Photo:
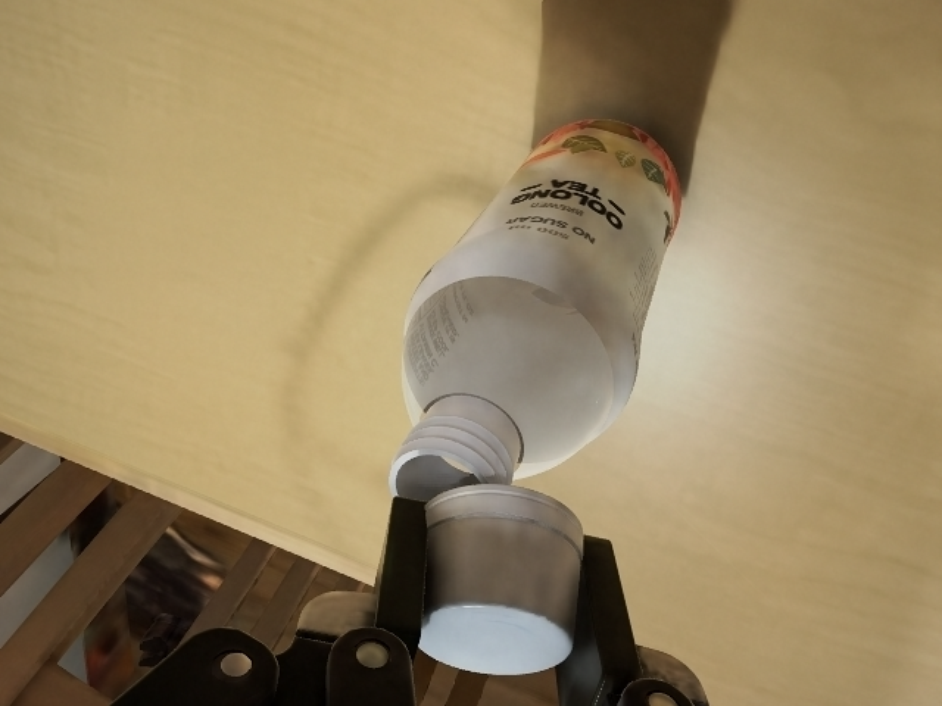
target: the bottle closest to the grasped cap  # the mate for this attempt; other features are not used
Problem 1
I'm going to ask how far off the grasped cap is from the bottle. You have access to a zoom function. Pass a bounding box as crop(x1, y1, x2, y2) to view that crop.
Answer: crop(340, 256, 790, 706)
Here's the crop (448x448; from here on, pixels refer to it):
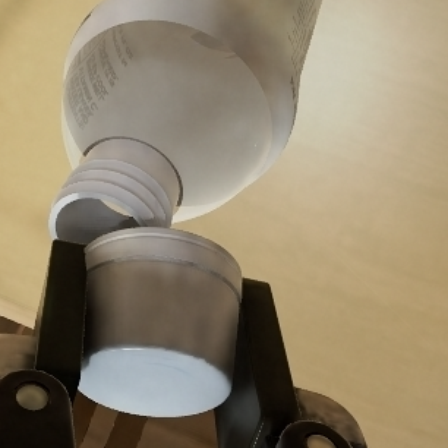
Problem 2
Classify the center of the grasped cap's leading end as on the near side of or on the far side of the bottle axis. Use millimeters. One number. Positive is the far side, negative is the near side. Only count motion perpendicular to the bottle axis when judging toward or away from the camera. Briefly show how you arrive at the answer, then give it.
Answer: Leading end at [159, 272], bottle at [100, 237]
Gap along the axis ≈ 12.8 mm
Pushed straight on, it lands at [176, 232]
Its miss has a component of 38.3 px to the near side
Scale that way ≈ 3.34 px/mm
Offset = 38.3 / 3.34 = 11.5 mm
=> -11.5
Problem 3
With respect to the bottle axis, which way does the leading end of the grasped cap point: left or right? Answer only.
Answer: Left
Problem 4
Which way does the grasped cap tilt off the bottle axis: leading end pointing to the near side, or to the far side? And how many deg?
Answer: 11 deg to the near side
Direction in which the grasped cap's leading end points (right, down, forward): [0.10, -0.72, 0.68]
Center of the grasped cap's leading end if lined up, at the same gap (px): [79, 276]
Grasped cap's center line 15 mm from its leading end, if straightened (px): [136, 327]
